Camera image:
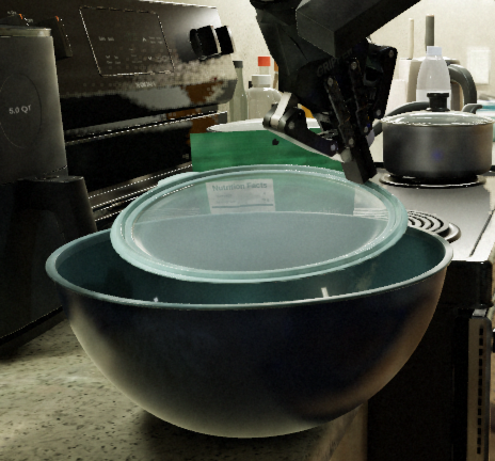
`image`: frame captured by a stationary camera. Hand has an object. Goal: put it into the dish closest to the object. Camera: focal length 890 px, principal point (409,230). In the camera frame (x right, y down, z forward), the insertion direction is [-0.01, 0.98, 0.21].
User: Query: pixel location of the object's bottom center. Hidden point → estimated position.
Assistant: (261,224)
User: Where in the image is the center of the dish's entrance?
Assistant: (257,251)
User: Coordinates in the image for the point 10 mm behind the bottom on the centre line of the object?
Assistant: (260,212)
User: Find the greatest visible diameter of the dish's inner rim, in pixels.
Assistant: 389 px
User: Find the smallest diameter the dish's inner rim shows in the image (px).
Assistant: 90 px
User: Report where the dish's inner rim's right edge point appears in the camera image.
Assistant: (442,246)
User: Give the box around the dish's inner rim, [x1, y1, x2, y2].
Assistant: [56, 215, 445, 306]
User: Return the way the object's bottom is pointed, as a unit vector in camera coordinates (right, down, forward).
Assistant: [-0.01, 0.91, 0.41]
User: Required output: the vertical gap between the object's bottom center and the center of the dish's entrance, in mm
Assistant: 17.6 mm
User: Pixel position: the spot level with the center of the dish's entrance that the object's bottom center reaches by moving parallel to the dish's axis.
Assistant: (262,246)
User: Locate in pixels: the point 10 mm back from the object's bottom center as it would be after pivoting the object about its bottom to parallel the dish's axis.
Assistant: (261,211)
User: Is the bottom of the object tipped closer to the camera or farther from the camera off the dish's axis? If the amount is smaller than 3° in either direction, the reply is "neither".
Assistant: farther
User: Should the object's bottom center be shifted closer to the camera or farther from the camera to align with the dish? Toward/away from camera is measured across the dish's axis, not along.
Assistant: closer
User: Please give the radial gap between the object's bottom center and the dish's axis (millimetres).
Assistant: 16.7 mm
